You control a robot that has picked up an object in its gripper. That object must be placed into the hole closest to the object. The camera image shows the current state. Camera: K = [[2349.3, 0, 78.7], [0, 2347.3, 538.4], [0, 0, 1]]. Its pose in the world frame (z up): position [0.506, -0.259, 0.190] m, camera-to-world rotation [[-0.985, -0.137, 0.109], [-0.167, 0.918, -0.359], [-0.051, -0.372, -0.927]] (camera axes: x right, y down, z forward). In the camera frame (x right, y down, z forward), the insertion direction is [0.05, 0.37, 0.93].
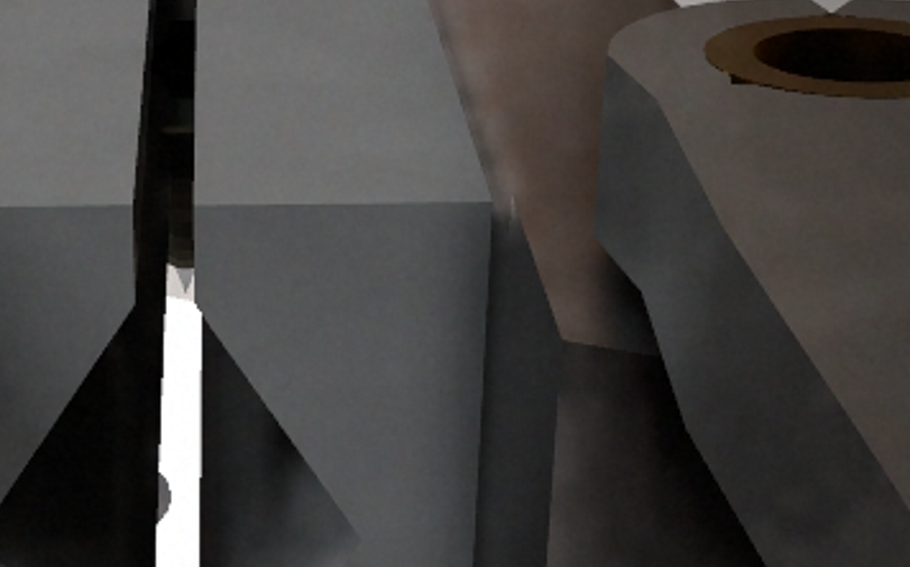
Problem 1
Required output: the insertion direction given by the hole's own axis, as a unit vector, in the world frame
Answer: [0.00, 0.00, -1.00]
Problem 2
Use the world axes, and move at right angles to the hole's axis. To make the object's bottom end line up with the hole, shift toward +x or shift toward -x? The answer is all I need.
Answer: +x
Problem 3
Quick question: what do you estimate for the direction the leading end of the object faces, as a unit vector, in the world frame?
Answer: [0.01, -0.06, -1.00]
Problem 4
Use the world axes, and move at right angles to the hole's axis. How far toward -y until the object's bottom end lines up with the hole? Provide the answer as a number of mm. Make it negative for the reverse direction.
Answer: -1.0
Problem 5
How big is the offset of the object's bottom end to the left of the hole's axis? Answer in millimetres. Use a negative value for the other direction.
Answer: -3.9
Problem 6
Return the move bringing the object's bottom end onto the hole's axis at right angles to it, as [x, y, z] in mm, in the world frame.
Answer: [3.8, 1.0, 0.0]
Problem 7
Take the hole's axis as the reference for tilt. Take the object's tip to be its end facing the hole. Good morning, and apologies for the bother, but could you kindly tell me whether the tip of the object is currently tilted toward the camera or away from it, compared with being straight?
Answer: Away
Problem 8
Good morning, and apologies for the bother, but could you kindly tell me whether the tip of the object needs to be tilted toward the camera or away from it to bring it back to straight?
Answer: Toward
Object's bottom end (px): (186,294)
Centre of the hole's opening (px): (134,496)
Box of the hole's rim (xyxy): [97, 463, 172, 530]
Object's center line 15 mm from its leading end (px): (184,175)
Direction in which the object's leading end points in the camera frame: [0.05, 0.32, 0.95]
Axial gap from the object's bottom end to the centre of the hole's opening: 29.6 mm
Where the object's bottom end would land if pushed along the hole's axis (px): (189,491)
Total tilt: 3 degrees
